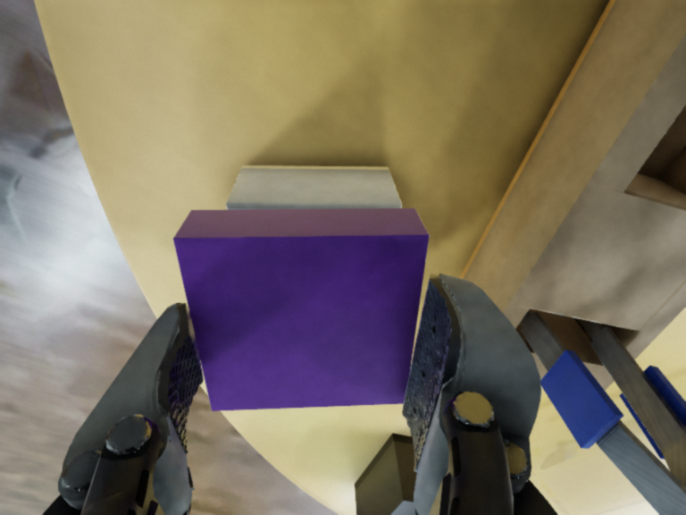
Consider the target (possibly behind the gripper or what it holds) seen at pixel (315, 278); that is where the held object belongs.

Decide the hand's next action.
Swing the held object's tail end 3° farther from the camera, pivoting on its leading end. Shift the held object 2.5 mm right and 0.8 mm farther from the camera. Then guide it straight on.
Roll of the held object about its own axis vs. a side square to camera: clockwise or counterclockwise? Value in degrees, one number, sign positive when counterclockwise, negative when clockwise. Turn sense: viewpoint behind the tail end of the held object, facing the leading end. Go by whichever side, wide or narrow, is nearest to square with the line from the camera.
3
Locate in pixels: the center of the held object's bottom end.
x=307, y=299
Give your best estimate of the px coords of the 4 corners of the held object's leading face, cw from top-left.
x=190, y=209, x=415, y=207, x=396, y=366, x=221, y=372
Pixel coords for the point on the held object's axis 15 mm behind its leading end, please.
x=307, y=328
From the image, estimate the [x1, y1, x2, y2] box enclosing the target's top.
[225, 206, 402, 336]
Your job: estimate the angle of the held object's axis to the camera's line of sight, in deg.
37°
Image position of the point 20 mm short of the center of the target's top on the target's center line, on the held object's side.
x=315, y=315
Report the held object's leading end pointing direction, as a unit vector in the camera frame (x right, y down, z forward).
[-0.06, -0.51, 0.86]
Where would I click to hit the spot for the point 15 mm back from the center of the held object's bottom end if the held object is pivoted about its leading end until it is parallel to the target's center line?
x=306, y=330
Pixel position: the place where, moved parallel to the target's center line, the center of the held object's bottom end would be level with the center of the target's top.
x=308, y=276
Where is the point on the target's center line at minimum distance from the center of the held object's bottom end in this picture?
x=315, y=301
